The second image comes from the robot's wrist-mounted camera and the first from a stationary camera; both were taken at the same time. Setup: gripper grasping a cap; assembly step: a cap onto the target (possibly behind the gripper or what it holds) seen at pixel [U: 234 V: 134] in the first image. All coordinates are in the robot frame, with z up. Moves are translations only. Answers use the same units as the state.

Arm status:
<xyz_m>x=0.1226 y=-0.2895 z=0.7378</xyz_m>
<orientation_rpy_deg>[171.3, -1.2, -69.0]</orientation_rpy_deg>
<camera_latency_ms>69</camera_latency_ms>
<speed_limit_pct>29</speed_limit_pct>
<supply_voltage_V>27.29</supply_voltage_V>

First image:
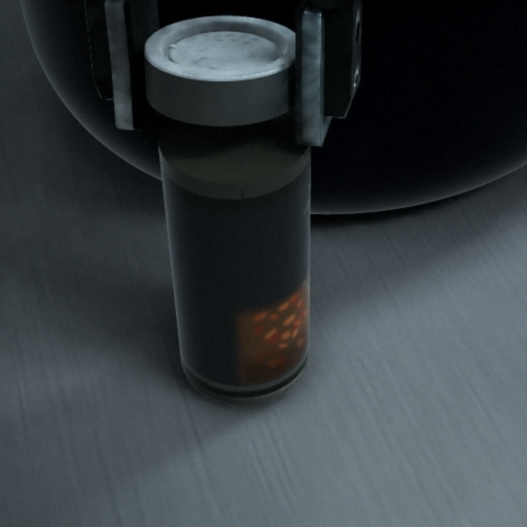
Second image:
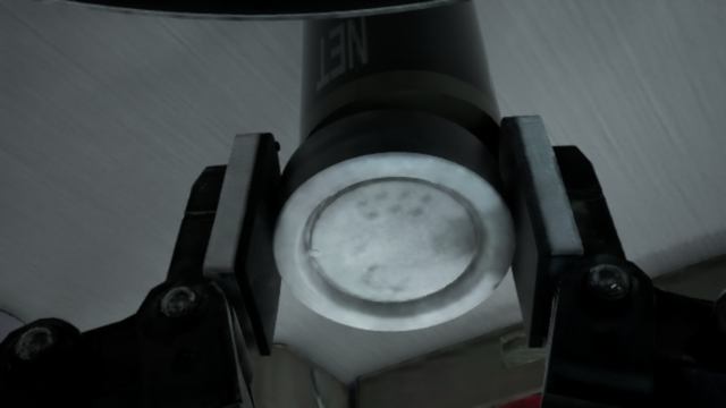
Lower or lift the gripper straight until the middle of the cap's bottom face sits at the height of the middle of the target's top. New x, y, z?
x=0.1226 y=-0.2895 z=0.7266
